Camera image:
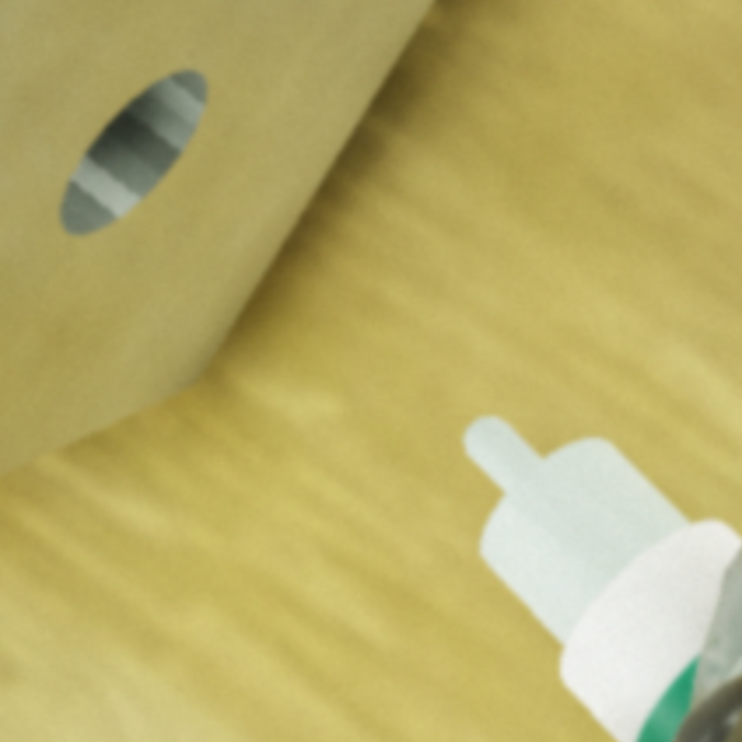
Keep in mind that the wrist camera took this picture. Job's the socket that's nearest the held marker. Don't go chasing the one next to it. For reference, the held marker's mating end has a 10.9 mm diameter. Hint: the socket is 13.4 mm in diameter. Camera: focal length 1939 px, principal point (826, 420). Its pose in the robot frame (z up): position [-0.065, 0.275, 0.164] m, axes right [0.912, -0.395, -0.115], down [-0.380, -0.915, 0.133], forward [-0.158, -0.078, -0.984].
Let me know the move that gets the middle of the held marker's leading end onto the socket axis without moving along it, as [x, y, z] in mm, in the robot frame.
[0.9, 0.5, 1.9]

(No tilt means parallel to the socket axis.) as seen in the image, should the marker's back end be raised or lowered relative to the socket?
it should be raised.

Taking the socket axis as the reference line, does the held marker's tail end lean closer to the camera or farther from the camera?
Closer

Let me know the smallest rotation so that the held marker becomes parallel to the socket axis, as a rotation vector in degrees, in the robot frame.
[18, 10, 1]
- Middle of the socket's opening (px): (135, 153)

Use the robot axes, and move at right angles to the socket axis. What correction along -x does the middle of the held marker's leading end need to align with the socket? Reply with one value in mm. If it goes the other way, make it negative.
-1

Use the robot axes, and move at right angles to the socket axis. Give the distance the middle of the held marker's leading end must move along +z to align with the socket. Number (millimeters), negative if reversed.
2
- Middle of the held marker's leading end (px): (473, 425)
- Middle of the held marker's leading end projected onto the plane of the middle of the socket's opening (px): (141, 166)
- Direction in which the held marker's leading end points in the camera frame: [-0.68, -0.64, 0.35]

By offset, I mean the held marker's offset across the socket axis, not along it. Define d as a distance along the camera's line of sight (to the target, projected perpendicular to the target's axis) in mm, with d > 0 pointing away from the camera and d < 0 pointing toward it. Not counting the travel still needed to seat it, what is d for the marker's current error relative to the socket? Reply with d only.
2

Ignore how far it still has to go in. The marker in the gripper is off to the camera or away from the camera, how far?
Away from the camera, 2 mm.
